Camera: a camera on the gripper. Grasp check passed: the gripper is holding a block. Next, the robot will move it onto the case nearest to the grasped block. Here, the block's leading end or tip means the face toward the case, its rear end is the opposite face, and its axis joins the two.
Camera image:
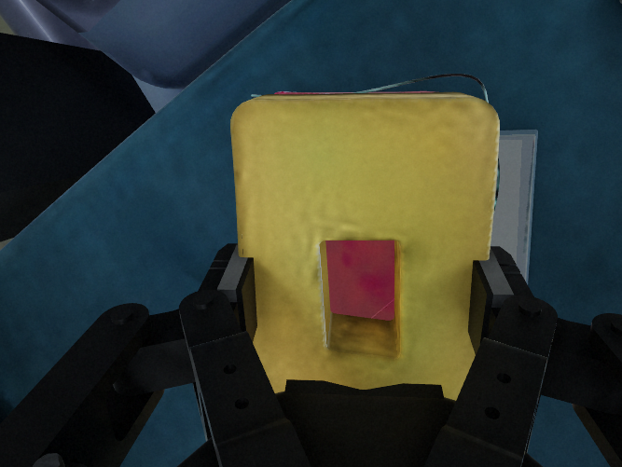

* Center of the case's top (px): [363, 269]
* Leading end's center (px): [360, 263]
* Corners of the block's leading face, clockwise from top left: [246, 94], [481, 91], [458, 409], [263, 402]
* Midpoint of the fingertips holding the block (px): [360, 256]
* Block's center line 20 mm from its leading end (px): [360, 290]
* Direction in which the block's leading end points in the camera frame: [0.08, -0.27, 0.96]
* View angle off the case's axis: 19.2 deg
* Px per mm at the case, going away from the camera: 2.6
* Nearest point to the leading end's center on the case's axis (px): [361, 279]
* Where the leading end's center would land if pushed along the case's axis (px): [362, 254]

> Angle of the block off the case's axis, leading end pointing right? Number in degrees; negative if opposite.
-6.6

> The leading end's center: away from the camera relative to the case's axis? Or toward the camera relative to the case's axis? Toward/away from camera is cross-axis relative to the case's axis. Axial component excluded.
Toward

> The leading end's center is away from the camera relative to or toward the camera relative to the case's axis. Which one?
Toward

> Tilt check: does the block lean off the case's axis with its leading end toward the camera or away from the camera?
Toward

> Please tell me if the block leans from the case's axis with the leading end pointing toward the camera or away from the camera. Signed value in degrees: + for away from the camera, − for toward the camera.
-3.6
